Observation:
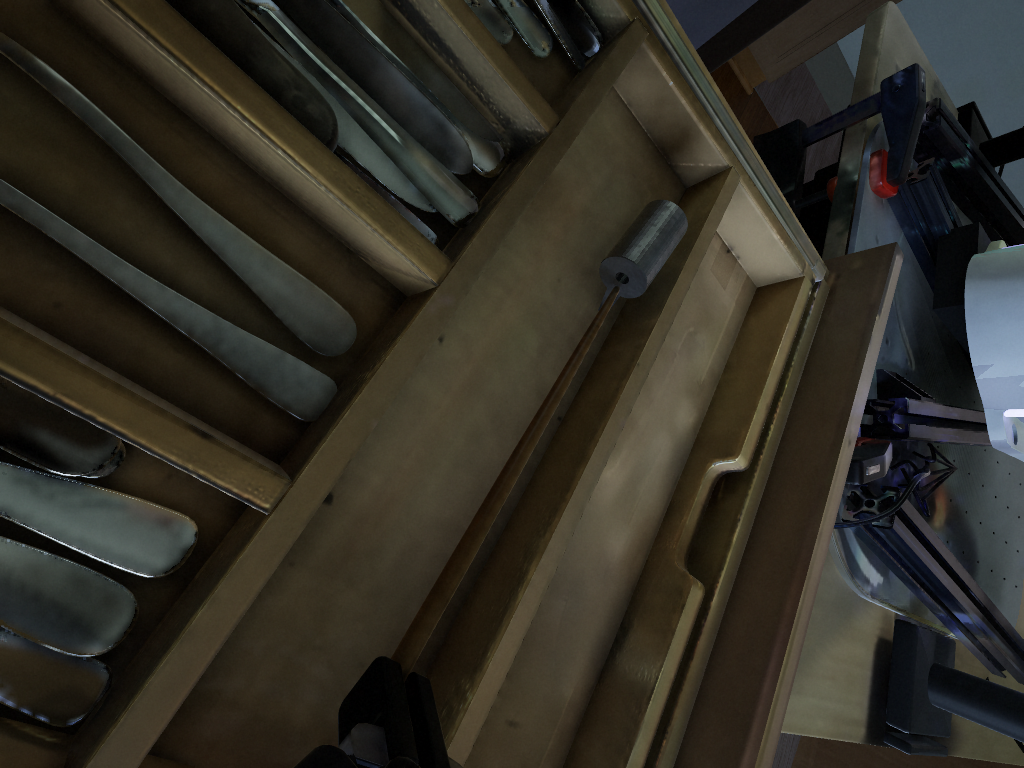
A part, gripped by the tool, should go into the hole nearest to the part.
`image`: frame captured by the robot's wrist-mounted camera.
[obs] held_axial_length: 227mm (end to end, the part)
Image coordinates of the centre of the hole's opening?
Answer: [622, 278]
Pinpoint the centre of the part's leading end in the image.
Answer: [617, 287]
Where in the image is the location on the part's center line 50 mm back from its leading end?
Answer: [574, 362]
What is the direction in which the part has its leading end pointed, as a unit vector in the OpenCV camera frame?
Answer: [0.48, -0.77, 0.42]
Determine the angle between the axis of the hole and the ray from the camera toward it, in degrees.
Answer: 48 degrees
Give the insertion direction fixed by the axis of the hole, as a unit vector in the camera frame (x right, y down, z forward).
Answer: [0.56, -0.73, 0.39]
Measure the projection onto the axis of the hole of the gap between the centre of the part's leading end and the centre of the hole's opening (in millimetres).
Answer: 3.3 mm
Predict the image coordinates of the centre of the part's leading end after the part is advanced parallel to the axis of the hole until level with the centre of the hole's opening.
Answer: [620, 283]
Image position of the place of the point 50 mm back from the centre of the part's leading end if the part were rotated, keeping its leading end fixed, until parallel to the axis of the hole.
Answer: [565, 358]
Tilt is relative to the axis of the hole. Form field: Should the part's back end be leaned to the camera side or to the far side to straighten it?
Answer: The back end should be leaned 2° to the far side.
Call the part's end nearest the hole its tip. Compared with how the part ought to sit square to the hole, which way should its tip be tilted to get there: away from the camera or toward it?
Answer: Toward it
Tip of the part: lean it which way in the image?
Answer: Right
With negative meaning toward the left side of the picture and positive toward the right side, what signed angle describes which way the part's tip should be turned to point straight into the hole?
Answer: +5°
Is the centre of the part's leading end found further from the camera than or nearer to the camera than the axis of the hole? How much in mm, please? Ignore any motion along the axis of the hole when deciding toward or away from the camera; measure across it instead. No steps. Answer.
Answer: further, 3.7 mm
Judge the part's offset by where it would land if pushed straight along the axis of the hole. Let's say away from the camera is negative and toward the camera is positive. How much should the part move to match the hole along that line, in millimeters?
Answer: +3.7 mm
